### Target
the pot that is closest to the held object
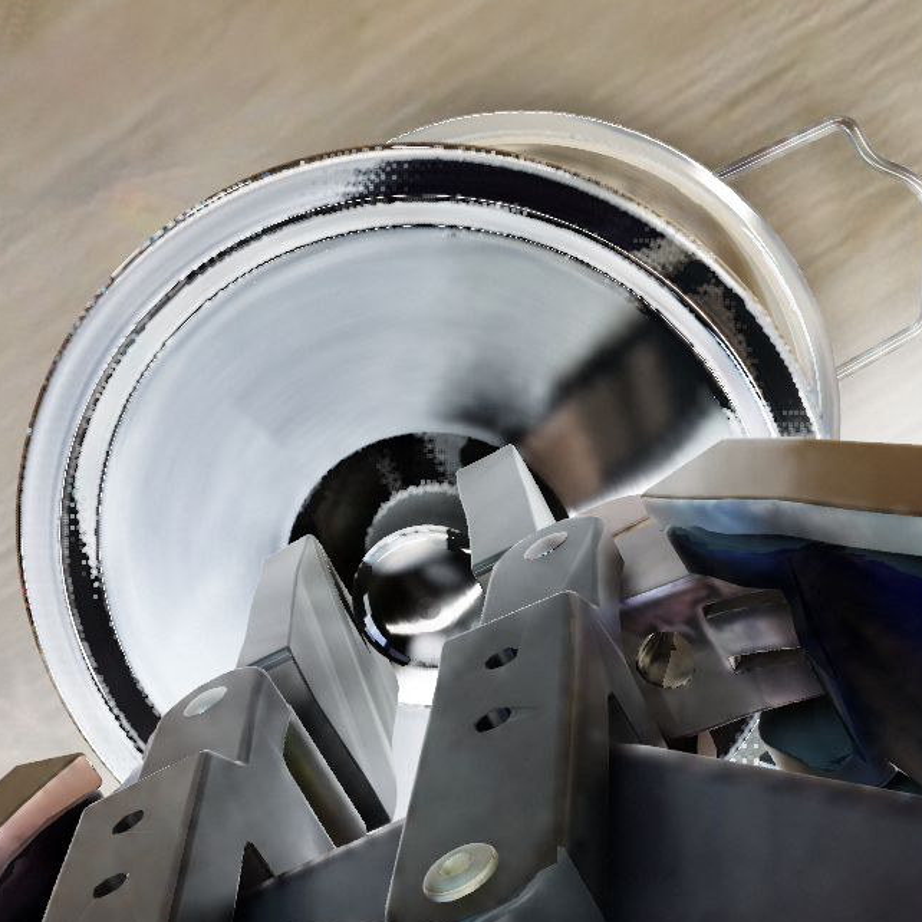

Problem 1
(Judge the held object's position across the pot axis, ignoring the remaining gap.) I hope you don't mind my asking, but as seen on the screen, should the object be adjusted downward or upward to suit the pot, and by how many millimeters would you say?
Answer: Downward, 1 mm
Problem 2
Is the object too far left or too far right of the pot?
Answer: left
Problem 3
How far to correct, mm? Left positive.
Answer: -10 mm
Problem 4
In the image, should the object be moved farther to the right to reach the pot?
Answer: Yes
